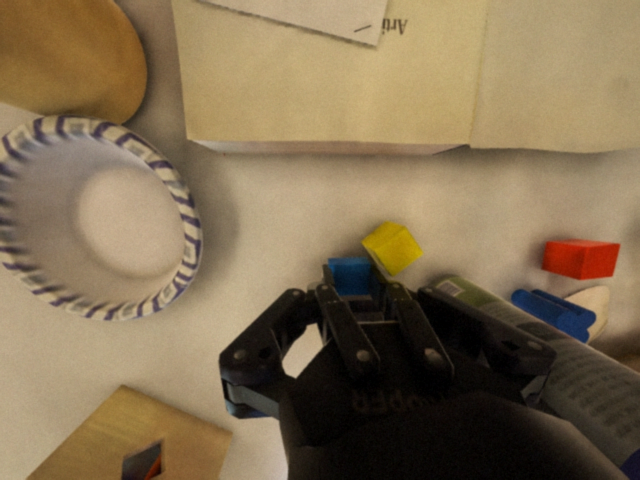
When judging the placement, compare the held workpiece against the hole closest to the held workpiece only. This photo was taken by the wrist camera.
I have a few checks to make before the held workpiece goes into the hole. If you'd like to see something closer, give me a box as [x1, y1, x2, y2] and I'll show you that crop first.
[260, 200, 410, 350]
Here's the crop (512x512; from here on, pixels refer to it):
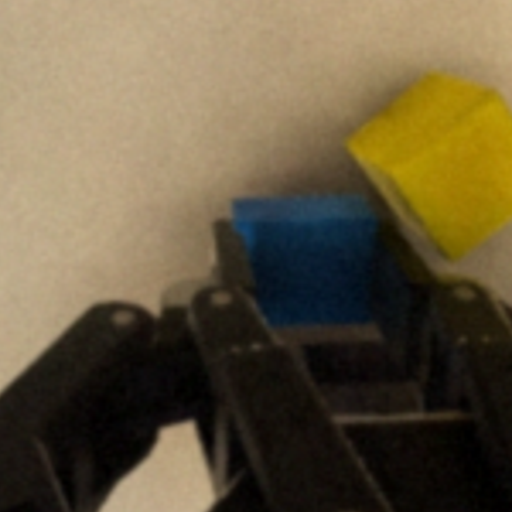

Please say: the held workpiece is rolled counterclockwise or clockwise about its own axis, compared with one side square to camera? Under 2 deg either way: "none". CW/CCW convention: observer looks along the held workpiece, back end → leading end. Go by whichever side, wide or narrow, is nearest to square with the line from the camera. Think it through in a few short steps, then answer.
Across its leading end, its midline runs from (233, 312) to (365, 308)
Square to the camera, that would run from (233, 307) to (367, 314)
So it's rolled about 9° counterclockwise
Answer: counterclockwise

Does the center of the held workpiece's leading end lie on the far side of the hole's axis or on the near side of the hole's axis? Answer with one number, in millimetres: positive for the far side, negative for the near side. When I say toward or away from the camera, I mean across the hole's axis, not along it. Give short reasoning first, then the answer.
Leading end at (299, 310), hole at (380, 360)
Gap along the axis ≈ 11.5 mm
Pushed straight in, it lands at (299, 350)
Its miss has a component of 3.5 px to the far side
Scale that way ≈ 2.04 px/mm
Offset = 3.5 / 2.04 = 1.7 mm
Answer: 1.7

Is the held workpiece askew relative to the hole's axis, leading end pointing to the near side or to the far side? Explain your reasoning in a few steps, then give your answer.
If it were straight, the held workpiece would be seen about 63° from end-on
It's seen about 59° from end-on
Its back end leans 63 - 59 = 4° to the near side, so its leading end points to the far side
Answer: far side

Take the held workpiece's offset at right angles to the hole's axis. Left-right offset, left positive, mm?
21.0 mm

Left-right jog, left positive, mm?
-21.0 mm

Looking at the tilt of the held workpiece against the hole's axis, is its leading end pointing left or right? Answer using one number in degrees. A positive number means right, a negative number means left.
-1
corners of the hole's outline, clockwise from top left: (300, 344), (439, 338), (470, 379), (314, 386)
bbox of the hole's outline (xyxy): [300, 338, 470, 386]
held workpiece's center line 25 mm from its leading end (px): (300, 223)
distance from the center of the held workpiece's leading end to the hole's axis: 21.0 mm
